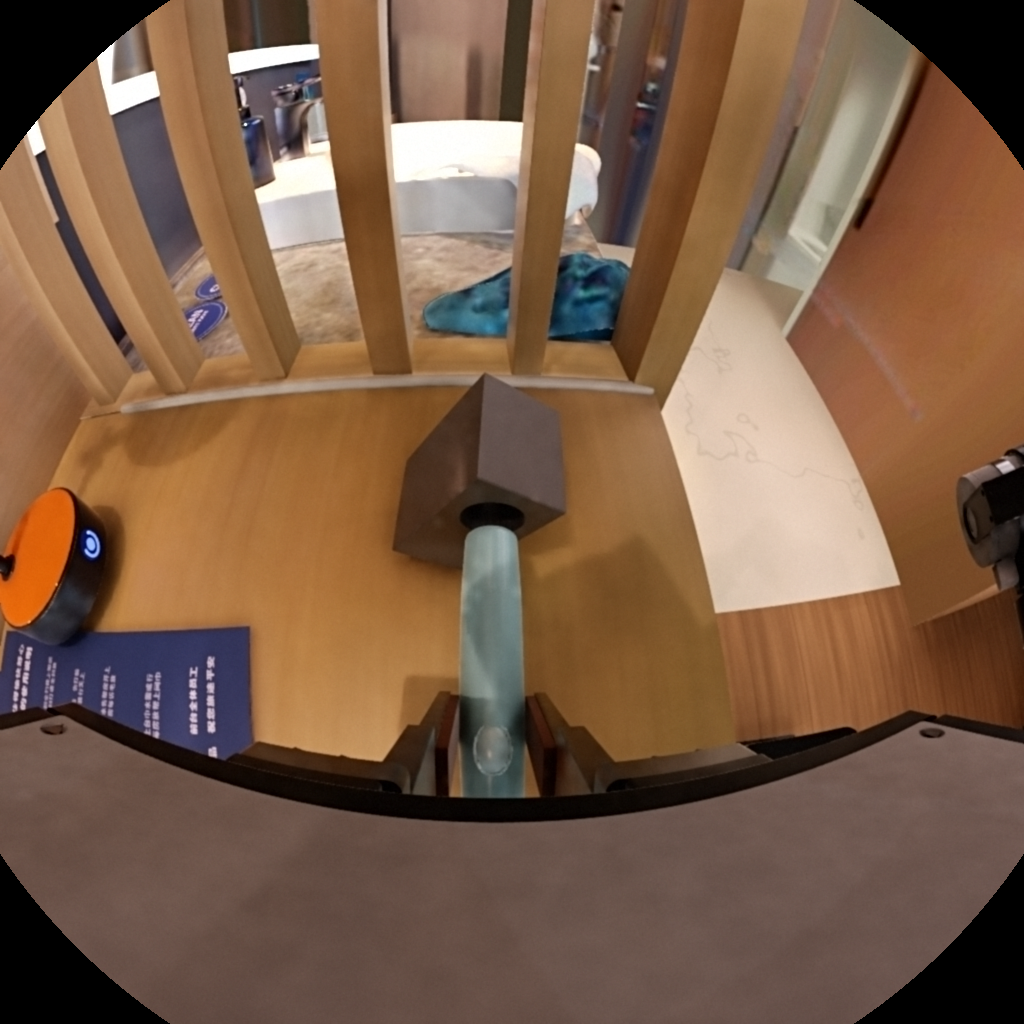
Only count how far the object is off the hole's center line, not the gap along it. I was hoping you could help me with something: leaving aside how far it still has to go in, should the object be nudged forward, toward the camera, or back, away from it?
back

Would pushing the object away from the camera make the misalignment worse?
No

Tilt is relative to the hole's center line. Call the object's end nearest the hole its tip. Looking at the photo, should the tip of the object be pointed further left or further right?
It should be pointed further right.

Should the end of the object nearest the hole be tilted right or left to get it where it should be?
right
